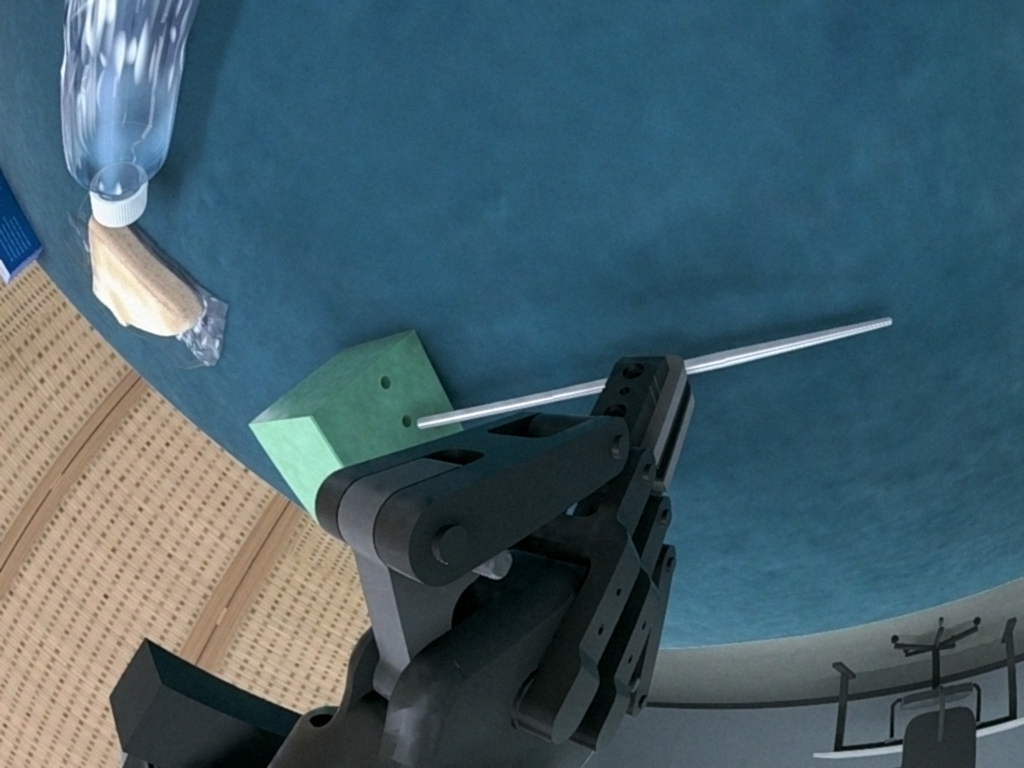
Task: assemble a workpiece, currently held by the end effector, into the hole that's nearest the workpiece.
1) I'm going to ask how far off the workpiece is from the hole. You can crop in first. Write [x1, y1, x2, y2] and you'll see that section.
[370, 370, 480, 480]
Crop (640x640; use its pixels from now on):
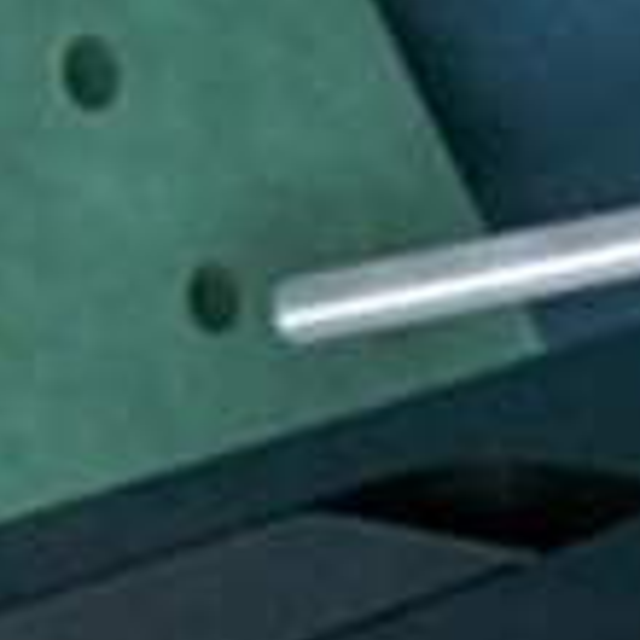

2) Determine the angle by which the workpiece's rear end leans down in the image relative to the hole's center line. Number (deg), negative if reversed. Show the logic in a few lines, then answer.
Leading end at (288, 313)
20 mm back along its center line: (525, 265)
If it were straight, that would be at (510, 292)
The difference has a component of 26.0 px up in the image
At about 15.26 px/mm, that's 26.0 / 15.26 = 1.7 mm
Its rear end leans asin(1.7 / 20) = 5° that way, so its leading end points down in the image
Final answer: -5

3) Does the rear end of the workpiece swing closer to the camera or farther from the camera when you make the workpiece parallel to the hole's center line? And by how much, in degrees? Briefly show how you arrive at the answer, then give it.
Leading end at (288, 313)
20 mm back along its center line: (525, 265)
If it were straight, that would be at (510, 292)
The difference has a component of 19.9 px farther from the camera
At about 9.48 px/mm, that's 19.9 / 9.48 = 2.1 mm
Its rear end leans asin(2.1 / 20) = 6° that way, so its leading end points closer to the camera
Final answer: 6° closer
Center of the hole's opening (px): (214, 298)
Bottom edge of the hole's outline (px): (218, 336)
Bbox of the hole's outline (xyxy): [188, 261, 240, 335]
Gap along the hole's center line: 6.8 mm
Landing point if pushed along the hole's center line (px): (220, 319)
